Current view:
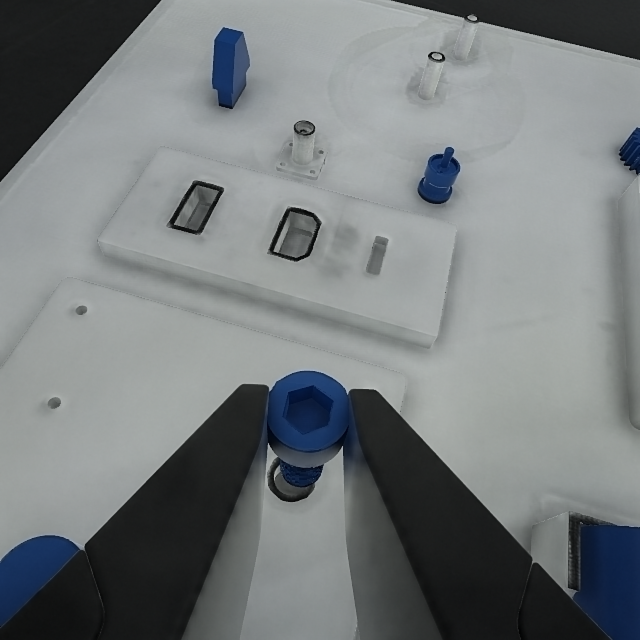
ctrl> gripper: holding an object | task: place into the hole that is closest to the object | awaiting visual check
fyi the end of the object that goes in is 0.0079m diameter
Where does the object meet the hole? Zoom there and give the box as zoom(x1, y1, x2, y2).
zoom(170, 360, 440, 630)
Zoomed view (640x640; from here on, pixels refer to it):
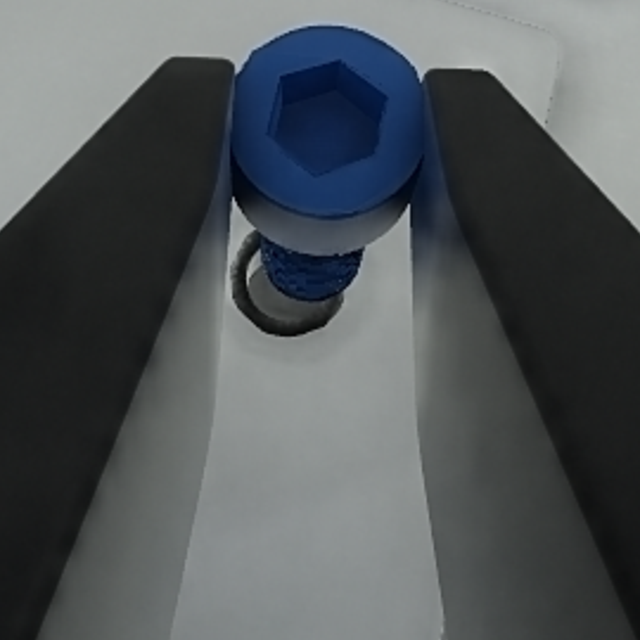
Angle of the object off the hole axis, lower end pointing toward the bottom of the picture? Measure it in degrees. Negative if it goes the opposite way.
1
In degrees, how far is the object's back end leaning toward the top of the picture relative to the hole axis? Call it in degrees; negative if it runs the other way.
1
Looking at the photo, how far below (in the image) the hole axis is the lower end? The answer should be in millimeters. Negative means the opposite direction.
8.0
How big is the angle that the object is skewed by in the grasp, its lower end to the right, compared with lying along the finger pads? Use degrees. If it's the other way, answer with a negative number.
0
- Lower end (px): (311, 252)
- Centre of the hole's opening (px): (288, 277)
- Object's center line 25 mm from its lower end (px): (326, 132)
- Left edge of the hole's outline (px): (245, 277)
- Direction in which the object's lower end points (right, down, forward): [-0.07, 0.54, 0.84]
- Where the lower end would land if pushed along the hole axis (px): (290, 353)
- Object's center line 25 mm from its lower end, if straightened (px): (335, 141)
